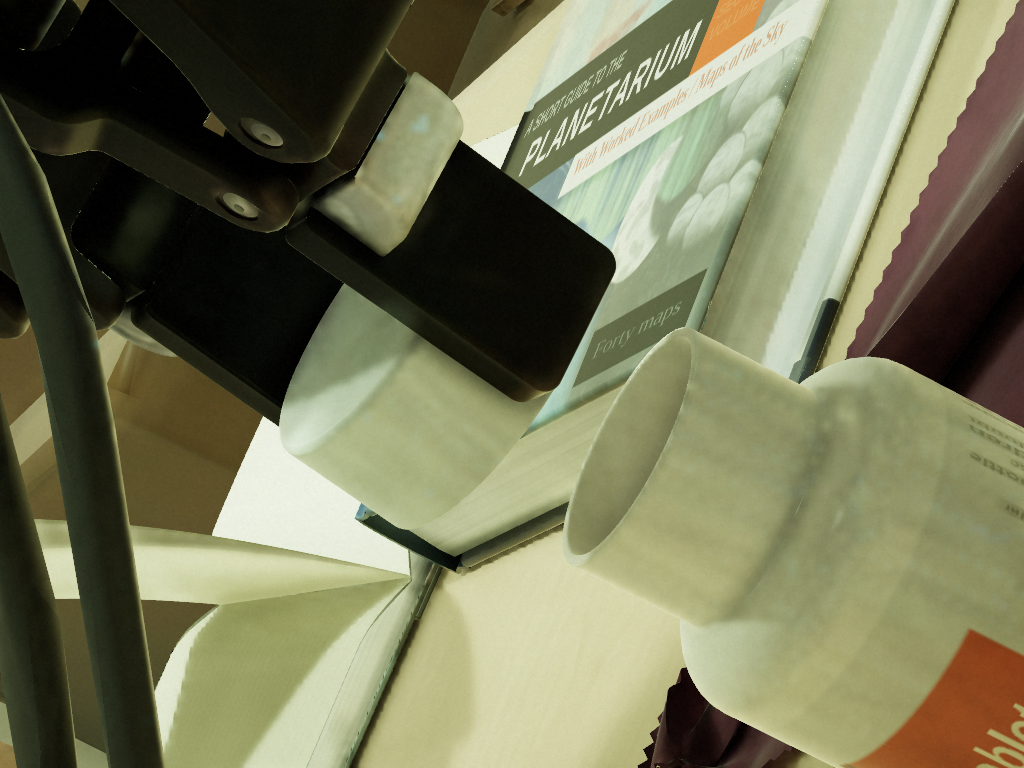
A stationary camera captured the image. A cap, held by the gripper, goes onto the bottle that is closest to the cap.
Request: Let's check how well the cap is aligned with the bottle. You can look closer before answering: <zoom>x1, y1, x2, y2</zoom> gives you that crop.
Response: <zoom>210, 198, 780, 768</zoom>
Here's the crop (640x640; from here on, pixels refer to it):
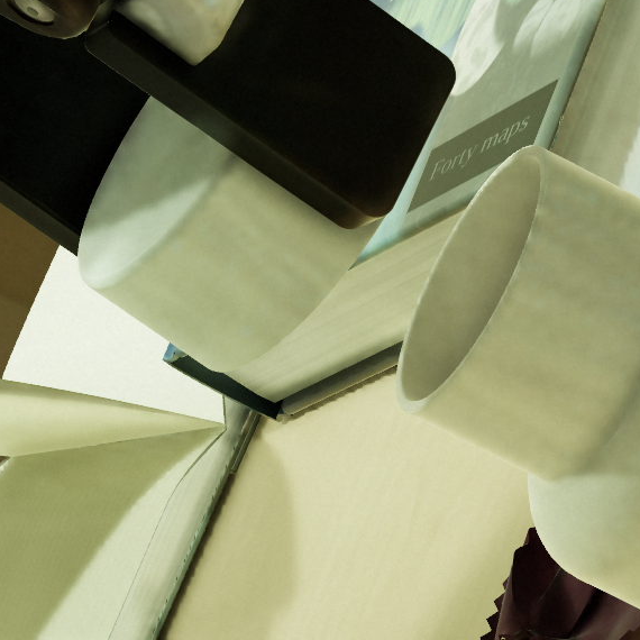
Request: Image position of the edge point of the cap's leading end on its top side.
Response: [428, 46]
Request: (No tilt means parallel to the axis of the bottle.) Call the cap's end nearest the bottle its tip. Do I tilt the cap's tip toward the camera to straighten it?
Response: Yes.
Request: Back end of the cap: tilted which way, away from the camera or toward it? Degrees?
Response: Toward the camera, 4°
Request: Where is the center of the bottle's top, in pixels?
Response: [469, 277]
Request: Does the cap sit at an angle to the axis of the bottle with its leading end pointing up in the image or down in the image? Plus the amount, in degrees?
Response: Down, 7°
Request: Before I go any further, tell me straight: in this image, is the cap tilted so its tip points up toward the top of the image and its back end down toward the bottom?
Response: No
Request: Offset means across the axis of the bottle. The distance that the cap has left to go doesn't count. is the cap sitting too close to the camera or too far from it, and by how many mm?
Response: too far from the camera, 2 mm
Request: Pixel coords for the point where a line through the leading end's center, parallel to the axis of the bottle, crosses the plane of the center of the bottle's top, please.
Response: [462, 280]
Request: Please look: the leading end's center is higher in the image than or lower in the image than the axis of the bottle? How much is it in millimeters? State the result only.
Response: Lower, 1 mm
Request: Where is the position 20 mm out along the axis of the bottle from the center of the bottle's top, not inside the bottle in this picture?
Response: [316, 199]
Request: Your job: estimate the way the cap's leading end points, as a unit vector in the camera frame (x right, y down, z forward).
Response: [0.78, 0.54, 0.30]
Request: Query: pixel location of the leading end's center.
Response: [320, 208]
